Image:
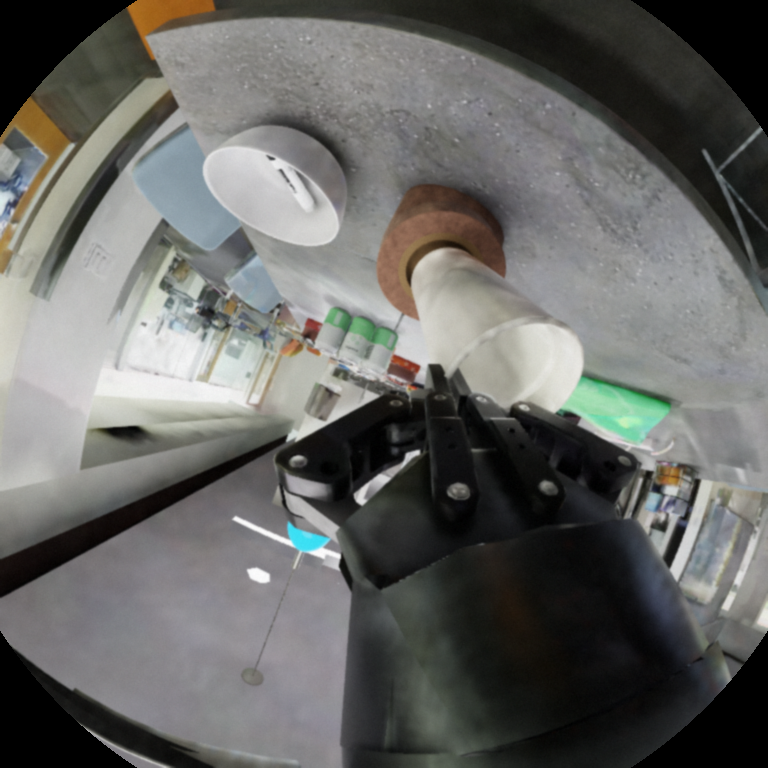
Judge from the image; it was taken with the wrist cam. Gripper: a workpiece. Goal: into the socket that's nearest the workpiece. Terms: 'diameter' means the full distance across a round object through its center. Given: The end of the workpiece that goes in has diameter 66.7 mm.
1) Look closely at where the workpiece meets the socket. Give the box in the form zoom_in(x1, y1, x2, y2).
zoom_in(330, 160, 590, 420)
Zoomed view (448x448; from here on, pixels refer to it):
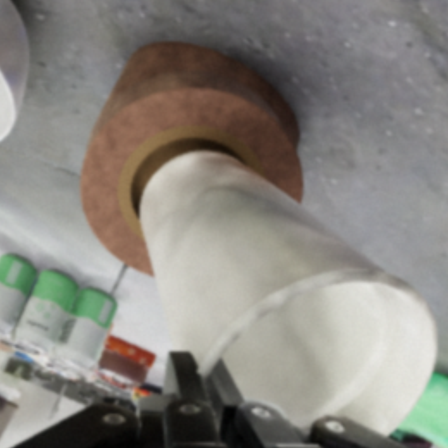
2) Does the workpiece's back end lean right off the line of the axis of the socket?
Yes
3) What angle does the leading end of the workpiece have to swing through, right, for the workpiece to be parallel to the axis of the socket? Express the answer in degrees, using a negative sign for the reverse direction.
12
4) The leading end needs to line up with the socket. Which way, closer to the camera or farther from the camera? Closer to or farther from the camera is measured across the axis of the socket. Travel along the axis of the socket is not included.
Farther
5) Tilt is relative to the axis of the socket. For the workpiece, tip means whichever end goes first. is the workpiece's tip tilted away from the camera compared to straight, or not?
yes
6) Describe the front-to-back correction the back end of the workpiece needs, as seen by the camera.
Leaning away from the camera
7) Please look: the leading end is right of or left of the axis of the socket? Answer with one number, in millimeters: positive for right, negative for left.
2
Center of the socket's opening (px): (193, 194)
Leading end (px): (199, 207)
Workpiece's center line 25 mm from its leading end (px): (213, 227)
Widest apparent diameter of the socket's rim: 124 px
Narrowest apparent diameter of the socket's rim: 107 px
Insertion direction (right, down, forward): [0.07, -0.75, 0.66]
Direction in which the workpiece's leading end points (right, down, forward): [-0.12, -0.66, 0.74]
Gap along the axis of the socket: 18 mm
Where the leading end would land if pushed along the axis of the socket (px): (196, 191)
